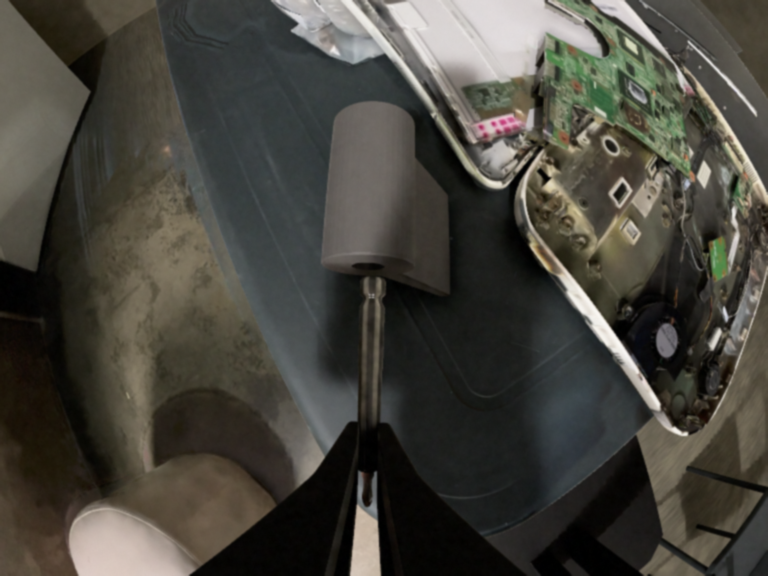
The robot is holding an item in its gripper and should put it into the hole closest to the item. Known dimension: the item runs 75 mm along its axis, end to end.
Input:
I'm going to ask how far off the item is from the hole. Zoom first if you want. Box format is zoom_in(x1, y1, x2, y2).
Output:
zoom_in(290, 210, 450, 370)
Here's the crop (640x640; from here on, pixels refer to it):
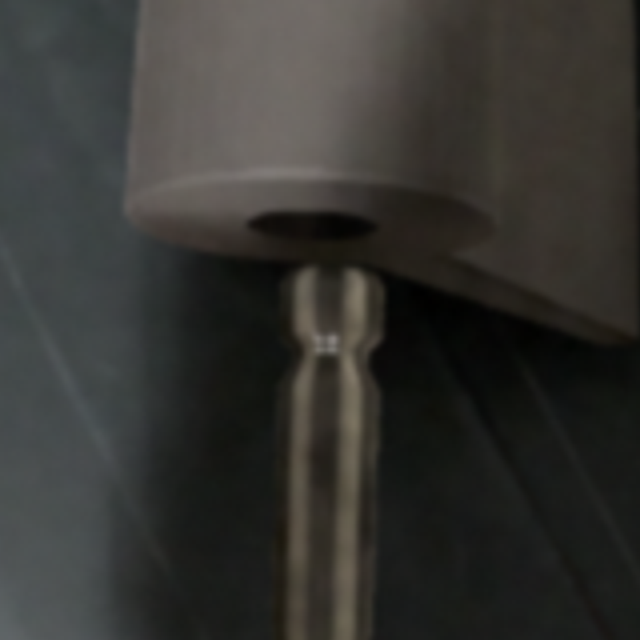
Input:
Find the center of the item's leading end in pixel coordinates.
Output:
(332, 272)
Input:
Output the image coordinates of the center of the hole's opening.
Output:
(312, 226)
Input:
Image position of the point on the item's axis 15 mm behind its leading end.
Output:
(326, 467)
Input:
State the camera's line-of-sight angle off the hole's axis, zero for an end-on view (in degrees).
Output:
77
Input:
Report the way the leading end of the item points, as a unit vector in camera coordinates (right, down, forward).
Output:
[0.03, -0.99, 0.12]
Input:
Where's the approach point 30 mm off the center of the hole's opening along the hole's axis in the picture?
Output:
(300, 602)
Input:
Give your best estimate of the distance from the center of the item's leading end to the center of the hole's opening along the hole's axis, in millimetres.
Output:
5
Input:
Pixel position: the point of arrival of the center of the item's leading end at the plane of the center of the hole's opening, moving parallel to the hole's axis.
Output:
(334, 215)
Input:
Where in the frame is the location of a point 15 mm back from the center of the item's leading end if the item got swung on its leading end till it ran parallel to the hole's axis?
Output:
(326, 467)
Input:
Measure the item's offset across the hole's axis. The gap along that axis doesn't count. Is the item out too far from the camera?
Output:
No
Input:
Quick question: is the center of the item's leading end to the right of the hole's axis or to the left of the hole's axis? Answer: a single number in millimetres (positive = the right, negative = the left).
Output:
2
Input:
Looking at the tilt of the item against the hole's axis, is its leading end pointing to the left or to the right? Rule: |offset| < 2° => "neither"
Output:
neither
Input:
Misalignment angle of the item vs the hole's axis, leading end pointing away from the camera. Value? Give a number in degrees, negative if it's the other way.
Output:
-3
